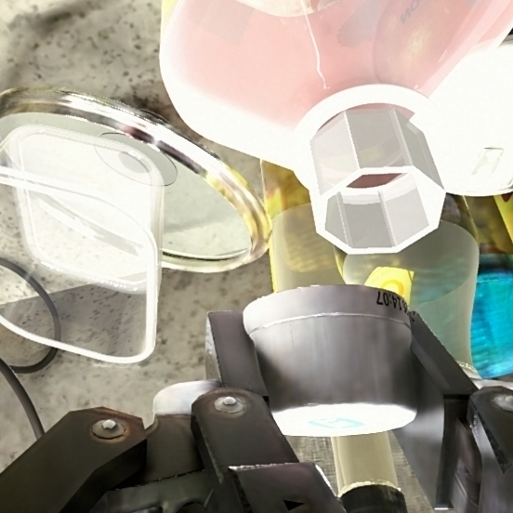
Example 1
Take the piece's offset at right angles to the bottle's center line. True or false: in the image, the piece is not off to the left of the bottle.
False
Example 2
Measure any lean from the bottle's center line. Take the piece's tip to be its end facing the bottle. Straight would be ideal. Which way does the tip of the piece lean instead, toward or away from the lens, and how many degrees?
Toward the lens, 21°
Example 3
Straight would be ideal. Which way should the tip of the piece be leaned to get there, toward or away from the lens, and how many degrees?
Away from the lens, 21°
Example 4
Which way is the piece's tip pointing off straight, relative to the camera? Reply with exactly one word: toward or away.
toward
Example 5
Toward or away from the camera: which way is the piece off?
Away from the camera
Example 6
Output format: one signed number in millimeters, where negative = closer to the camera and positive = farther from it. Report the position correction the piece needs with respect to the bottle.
-9.5
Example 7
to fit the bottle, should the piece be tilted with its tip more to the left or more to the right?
left
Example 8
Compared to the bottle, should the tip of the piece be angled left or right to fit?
Left.
